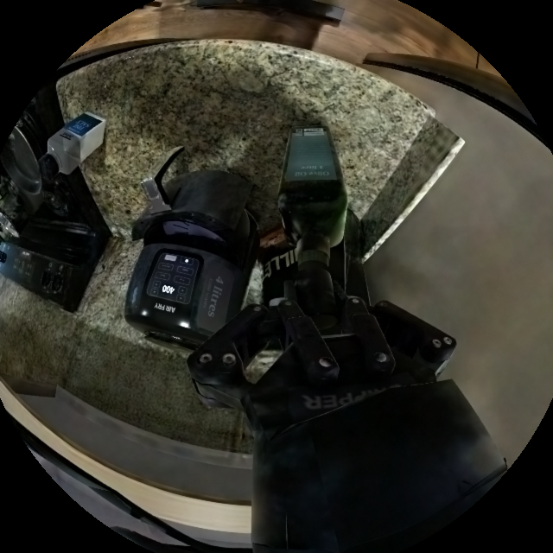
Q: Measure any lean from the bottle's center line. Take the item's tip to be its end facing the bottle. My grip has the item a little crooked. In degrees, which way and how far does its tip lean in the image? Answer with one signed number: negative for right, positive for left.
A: 8°

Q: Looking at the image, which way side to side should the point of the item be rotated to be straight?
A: Right

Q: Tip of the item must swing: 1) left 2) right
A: 2

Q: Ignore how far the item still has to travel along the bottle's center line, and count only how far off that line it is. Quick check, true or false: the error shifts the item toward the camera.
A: True

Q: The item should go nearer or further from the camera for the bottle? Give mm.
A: Further, 13.4 mm.

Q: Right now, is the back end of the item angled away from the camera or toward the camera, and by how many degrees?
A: Toward the camera, 5 degrees

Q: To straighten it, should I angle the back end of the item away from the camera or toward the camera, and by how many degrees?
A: Away from the camera, 5 degrees

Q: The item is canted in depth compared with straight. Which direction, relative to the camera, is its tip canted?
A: Away from the camera
